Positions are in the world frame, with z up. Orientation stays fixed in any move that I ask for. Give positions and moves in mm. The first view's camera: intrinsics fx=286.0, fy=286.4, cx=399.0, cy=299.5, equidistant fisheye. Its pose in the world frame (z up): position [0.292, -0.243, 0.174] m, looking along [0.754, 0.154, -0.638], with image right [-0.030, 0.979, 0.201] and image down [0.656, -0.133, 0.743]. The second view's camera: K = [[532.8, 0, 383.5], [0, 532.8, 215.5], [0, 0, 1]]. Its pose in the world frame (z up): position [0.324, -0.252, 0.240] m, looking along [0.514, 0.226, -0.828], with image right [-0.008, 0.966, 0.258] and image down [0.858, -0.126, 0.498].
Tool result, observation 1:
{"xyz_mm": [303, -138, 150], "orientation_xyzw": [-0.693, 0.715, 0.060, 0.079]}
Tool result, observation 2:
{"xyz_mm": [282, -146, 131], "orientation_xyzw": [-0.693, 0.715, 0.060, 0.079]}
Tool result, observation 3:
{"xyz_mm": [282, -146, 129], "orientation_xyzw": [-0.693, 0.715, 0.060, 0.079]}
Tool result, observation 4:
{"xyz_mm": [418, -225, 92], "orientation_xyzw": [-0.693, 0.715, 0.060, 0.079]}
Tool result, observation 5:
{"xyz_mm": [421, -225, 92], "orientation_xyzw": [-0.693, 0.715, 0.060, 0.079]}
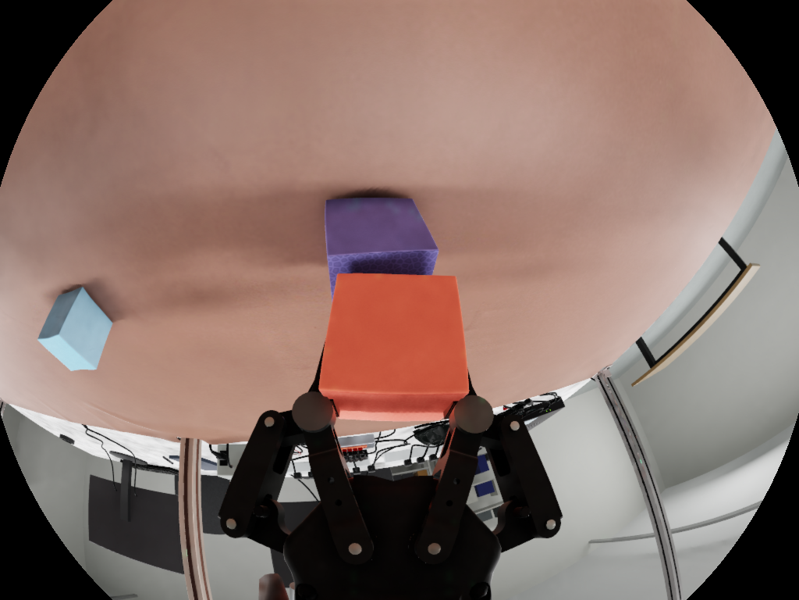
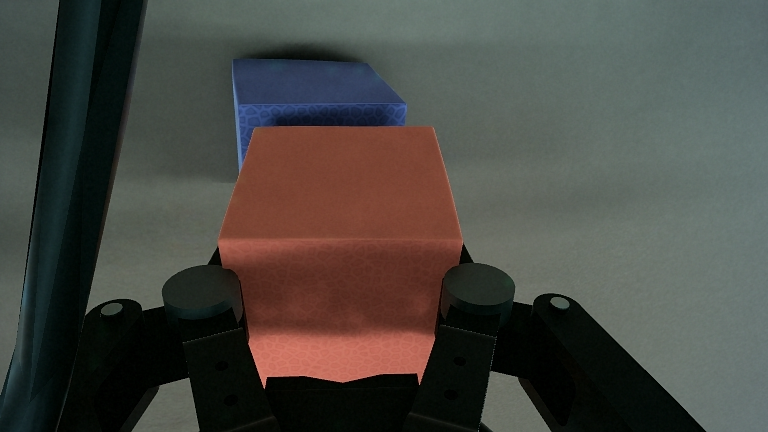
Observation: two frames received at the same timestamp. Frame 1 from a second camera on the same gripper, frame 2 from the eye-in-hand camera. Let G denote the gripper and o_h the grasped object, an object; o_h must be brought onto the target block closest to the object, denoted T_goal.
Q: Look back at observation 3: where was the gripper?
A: [282, -146, 129]
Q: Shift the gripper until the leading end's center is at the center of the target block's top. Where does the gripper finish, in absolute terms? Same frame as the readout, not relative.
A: [418, -230, 82]
